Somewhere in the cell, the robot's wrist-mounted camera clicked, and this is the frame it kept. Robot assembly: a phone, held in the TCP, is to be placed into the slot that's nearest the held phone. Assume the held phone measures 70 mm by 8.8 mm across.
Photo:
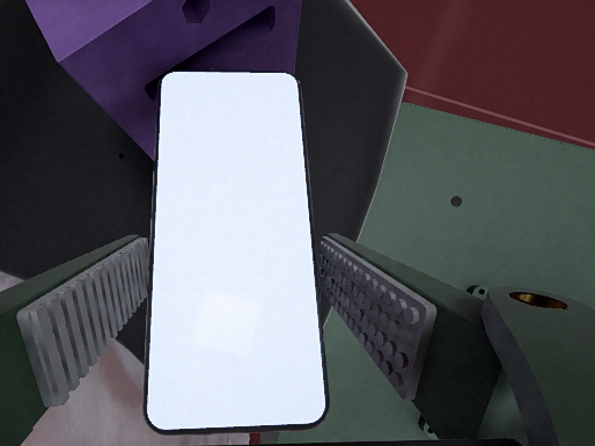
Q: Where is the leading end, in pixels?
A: [230, 75]
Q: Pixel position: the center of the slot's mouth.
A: [210, 57]
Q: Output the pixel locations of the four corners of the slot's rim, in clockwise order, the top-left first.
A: [142, 86], [275, 2], [275, 29], [154, 104]
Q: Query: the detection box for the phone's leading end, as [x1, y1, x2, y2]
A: [169, 67, 289, 83]
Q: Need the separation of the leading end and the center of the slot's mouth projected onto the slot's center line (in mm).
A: 14.9
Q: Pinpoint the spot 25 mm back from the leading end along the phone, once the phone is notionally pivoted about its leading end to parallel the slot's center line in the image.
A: [253, 117]
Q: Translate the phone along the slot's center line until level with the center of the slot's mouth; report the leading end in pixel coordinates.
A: [216, 51]
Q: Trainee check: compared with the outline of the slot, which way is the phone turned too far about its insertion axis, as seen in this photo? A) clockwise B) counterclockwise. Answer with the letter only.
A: A
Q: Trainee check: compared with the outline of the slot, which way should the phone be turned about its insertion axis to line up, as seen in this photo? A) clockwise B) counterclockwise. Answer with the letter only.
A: B
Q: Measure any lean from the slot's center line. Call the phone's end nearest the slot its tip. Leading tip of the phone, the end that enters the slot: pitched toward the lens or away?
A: Away
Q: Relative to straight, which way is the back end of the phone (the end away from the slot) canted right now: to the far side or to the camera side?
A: Camera side
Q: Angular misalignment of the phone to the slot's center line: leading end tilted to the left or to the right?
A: Right
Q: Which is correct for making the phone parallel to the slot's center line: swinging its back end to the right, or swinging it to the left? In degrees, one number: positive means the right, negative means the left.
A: +22
